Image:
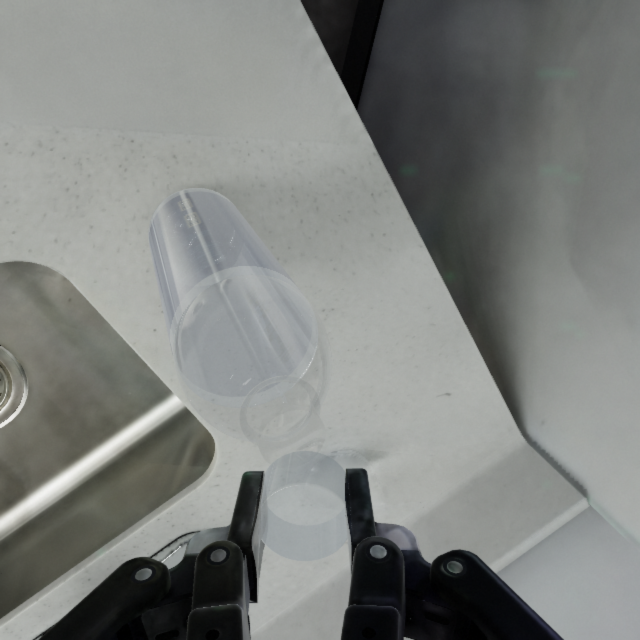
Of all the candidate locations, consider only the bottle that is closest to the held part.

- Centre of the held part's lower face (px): (305, 489)
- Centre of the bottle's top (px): (281, 414)
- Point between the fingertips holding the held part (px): (305, 490)
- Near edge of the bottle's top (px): (266, 382)
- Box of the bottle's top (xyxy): [240, 377, 320, 449]
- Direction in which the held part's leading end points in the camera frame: [0.02, -0.35, 0.94]
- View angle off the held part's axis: 36°
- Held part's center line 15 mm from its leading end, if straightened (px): (319, 519)
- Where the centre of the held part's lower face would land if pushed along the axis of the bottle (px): (274, 418)
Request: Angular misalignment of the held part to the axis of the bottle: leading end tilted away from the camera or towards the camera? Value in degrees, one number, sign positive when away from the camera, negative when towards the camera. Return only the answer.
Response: 10
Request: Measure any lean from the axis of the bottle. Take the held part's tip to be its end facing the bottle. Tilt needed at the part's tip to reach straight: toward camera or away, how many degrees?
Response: Toward, 10°
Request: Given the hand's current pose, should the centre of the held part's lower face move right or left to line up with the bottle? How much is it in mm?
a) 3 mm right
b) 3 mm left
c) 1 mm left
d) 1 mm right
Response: a
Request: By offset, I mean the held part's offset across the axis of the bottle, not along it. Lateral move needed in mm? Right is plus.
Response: 3 mm
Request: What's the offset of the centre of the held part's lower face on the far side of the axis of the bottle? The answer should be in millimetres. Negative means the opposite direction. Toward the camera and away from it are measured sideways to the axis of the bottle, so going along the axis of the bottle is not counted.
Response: 0
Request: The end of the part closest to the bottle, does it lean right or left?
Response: It leans right.
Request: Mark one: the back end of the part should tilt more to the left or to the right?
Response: right
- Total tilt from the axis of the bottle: 19°
